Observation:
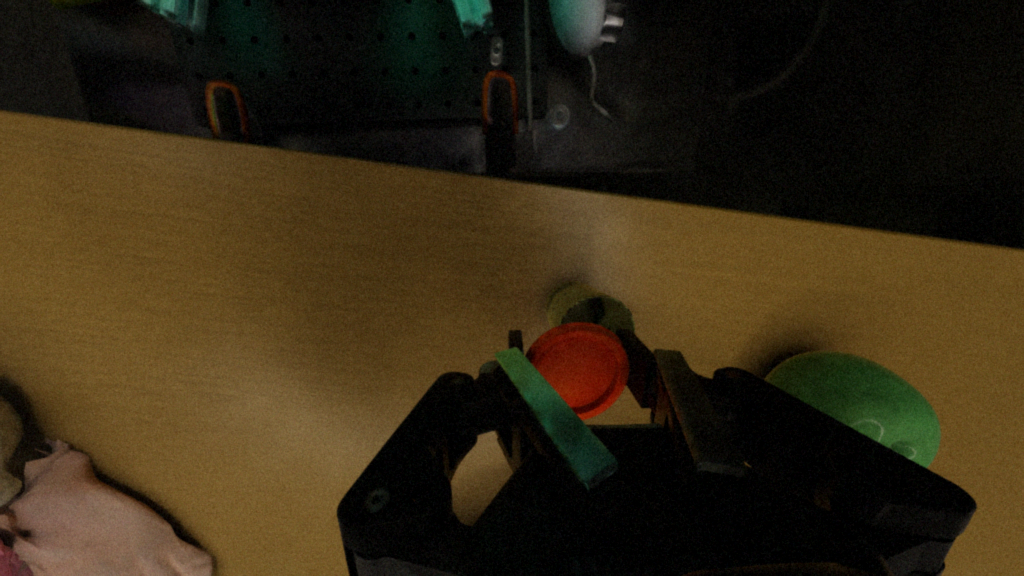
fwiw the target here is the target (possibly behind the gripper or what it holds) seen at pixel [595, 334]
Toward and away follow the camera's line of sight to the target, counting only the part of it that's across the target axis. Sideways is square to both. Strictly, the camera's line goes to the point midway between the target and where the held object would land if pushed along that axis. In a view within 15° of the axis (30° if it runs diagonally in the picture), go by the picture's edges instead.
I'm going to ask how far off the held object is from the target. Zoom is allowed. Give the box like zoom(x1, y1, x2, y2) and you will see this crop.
zoom(460, 260, 680, 480)
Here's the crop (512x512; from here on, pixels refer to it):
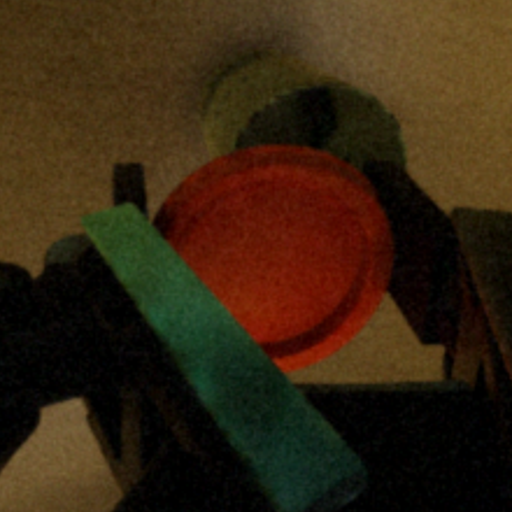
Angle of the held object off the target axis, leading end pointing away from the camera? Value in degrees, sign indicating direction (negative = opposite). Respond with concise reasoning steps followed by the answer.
Leading end at (265, 255)
10 mm back along its center line: (277, 283)
If it were straight, that would be at (277, 279)
The difference has a component of 3.0 px further from the camera
At about 4.51 px/mm, that's 3.0 / 4.51 = 0.7 mm
Its back end leans asin(0.7 / 10) = 4° that way, so its leading end points nearer to the camera
Final answer: -4
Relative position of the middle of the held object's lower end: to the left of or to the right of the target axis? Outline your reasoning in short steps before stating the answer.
Leading end at (265, 255), target at (315, 173)
Gap along the axis ≈ 24.7 mm
Pushed straight on, it lands at (242, 205)
Its miss has a component of 79.3 px to the left
Scale that way ≈ 4.13 px/mm
Offset = 79.3 / 4.13 = 19.2 mm
Final answer: left
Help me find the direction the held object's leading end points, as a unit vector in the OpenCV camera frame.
[-0.05, -0.31, 0.95]
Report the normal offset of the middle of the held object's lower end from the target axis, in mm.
19.4
